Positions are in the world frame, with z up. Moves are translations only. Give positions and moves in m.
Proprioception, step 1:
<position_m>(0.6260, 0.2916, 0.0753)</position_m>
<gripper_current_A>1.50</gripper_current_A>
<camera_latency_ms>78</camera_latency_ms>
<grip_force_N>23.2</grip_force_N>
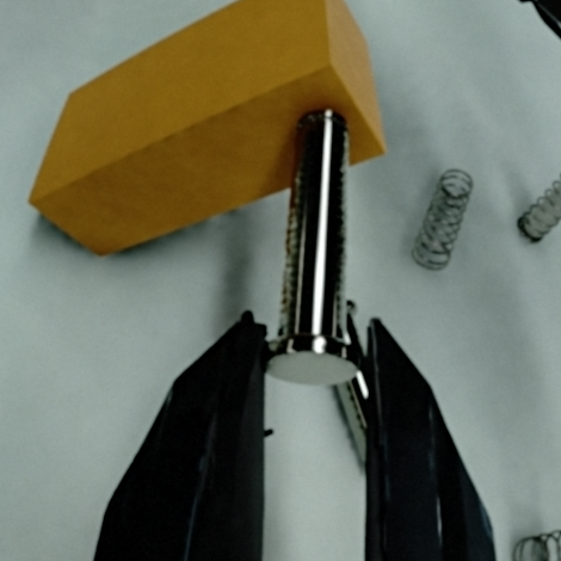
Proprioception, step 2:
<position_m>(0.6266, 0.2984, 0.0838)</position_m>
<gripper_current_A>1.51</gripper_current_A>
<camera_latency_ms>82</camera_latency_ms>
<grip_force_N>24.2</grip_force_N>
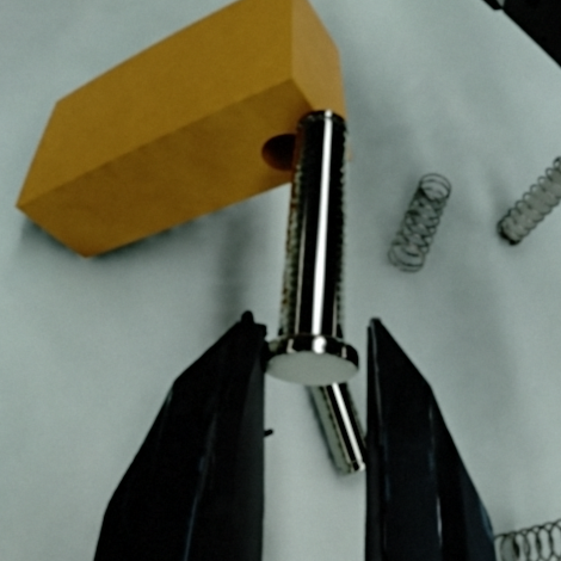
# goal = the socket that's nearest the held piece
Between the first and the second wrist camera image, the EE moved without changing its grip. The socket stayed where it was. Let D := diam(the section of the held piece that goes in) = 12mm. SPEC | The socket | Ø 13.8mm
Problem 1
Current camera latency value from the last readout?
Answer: 82 ms
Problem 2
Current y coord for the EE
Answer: 0.2984 m
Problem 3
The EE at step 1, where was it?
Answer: (0.6260, 0.2916, 0.0753)
